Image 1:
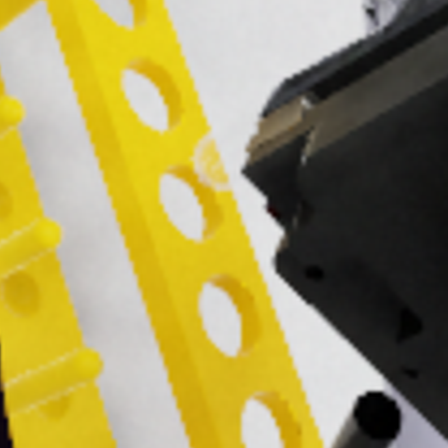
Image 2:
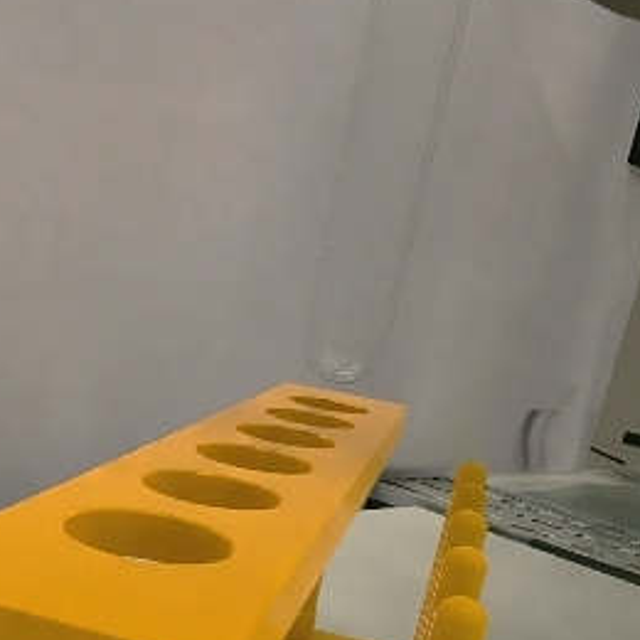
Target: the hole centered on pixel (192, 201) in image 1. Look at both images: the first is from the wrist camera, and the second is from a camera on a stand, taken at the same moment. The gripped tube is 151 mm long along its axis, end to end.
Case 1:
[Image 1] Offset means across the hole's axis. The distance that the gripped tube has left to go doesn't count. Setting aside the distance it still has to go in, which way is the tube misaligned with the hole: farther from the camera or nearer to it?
Nearer
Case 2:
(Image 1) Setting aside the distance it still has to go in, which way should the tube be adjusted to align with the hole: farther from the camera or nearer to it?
Farther
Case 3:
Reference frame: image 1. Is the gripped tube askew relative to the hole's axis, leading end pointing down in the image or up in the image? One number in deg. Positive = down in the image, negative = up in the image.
+1
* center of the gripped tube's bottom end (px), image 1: x=203, y=172
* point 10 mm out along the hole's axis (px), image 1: x=218, y=187
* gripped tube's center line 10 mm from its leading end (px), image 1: x=230, y=155
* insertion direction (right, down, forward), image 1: [-0.76, 0.42, 0.50]
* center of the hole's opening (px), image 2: x=254, y=458
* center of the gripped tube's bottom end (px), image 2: x=334, y=383
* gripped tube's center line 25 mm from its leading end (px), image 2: x=367, y=237
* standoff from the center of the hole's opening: 17 mm
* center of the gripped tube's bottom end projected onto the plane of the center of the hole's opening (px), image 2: x=315, y=473
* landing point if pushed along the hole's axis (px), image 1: x=158, y=196
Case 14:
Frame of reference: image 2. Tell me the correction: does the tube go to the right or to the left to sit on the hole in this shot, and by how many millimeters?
To the left, 12 millimeters
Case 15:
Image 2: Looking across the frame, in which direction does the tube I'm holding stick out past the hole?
To the right.
